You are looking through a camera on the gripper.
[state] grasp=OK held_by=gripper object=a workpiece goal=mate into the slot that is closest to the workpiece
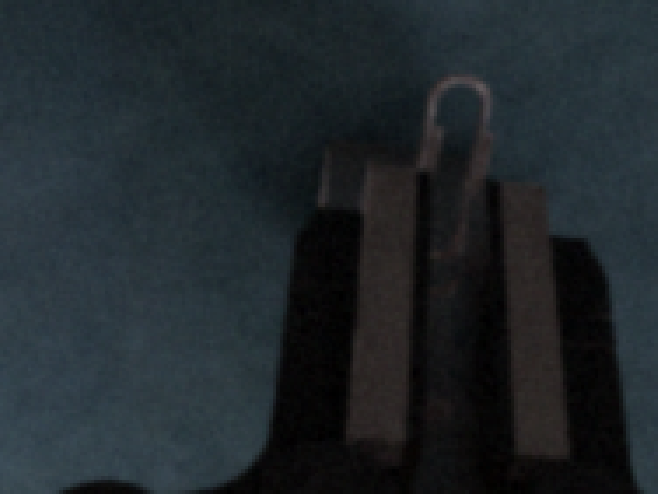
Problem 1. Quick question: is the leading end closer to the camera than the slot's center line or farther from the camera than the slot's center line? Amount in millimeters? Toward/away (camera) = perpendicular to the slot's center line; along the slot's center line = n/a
2 mm closer
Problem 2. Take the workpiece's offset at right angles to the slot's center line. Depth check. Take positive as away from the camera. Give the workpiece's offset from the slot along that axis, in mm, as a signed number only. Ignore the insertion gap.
-2
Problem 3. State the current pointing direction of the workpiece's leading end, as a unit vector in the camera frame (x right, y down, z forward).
[-0.15, 0.90, 0.42]
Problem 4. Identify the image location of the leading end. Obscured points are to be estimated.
(429, 297)
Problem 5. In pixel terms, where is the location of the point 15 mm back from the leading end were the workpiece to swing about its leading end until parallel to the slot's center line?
(453, 193)
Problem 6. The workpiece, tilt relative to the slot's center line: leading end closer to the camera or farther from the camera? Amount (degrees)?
8 degrees closer
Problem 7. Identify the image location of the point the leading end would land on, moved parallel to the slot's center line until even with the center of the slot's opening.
(402, 417)
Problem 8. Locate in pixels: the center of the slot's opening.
(405, 406)
